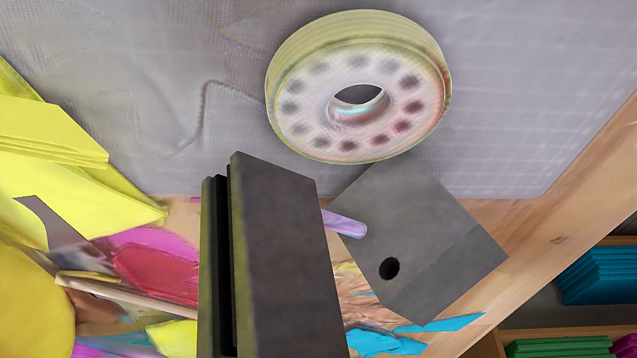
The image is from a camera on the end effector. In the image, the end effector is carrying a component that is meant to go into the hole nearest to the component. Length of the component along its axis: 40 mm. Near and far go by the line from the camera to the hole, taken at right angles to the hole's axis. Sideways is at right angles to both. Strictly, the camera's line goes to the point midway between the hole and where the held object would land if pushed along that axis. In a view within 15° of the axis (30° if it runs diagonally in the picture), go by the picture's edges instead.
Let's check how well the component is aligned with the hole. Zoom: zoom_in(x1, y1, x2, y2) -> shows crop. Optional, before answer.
zoom_in(290, 170, 430, 310)
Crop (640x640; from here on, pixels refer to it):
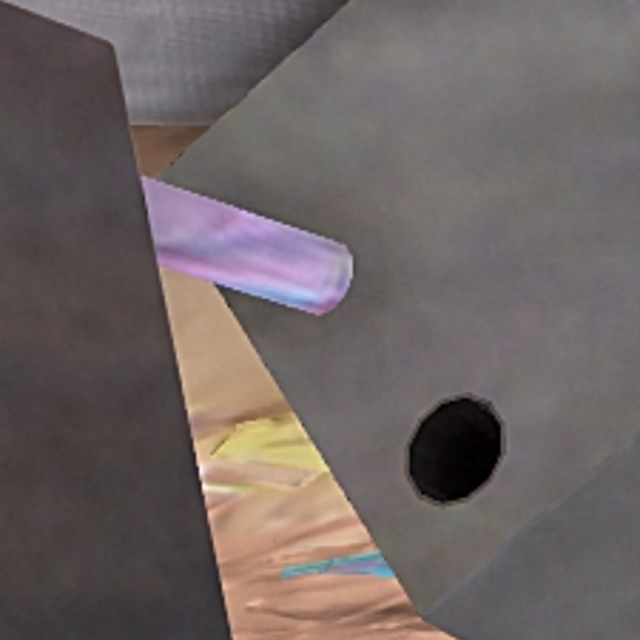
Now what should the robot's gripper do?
Swing the component's back end 12° toward the top of the picture and 5° toward the viewer, pivoting on its leading end. Shift the component 5.3 mm toward the bottom of the picture and 11.1 mm toward the viewer. Then guide it straight in.
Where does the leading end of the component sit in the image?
(326, 278)
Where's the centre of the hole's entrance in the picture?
(454, 449)
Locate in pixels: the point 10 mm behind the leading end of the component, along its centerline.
(237, 248)
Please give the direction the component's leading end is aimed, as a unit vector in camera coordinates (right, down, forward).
[0.73, 0.29, 0.62]
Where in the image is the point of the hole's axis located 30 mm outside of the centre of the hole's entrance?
(248, 312)
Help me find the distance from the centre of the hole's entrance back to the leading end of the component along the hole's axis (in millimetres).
11.1
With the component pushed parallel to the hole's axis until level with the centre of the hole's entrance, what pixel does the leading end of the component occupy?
(396, 328)
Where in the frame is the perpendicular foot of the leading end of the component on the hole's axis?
(384, 402)
